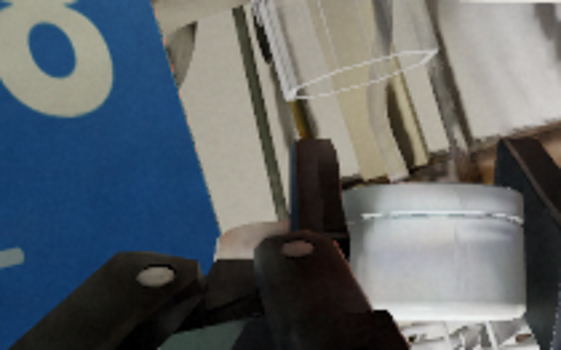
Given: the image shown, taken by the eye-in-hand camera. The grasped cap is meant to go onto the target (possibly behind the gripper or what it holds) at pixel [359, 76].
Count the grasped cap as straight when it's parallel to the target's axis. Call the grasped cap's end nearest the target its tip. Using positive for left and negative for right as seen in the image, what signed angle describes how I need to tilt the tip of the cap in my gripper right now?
14°

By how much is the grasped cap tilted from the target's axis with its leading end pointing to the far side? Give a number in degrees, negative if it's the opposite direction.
+9

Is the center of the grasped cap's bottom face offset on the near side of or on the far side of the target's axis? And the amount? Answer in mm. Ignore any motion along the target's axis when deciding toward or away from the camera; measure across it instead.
Hard to tell from this view: somewhere between 7.0 mm to the near side and 6.0 mm to the far side. I'd look again from closer, or from another side.

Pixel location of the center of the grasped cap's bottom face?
[424, 198]

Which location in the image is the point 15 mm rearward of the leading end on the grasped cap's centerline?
[427, 290]

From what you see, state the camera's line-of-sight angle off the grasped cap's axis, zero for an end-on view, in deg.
81°

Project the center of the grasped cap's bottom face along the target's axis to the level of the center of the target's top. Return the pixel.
[386, 70]

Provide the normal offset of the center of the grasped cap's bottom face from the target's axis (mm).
5.3 mm
